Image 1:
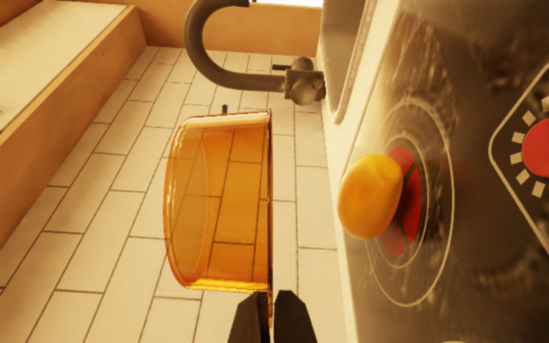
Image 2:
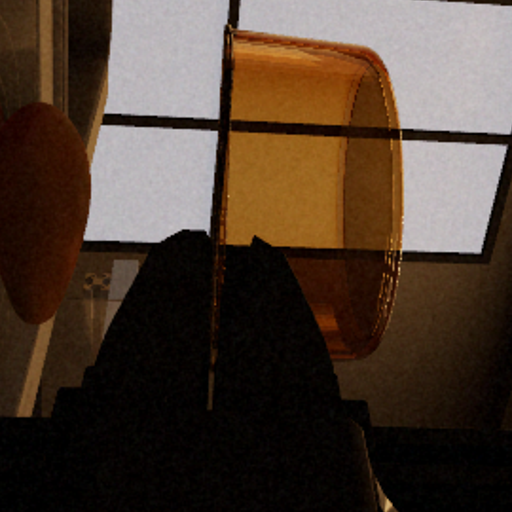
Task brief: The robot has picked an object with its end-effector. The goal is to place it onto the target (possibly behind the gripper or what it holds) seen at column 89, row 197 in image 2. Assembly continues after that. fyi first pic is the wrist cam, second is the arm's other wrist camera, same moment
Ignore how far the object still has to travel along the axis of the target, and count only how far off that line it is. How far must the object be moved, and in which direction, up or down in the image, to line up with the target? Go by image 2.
2.3 mm down
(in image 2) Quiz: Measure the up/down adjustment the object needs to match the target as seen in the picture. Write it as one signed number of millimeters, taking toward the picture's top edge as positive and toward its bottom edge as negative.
-2.3 mm
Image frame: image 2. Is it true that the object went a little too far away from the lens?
No
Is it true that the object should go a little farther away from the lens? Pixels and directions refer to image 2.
Yes
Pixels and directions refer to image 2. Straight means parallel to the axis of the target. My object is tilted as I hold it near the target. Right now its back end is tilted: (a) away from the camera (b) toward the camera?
b
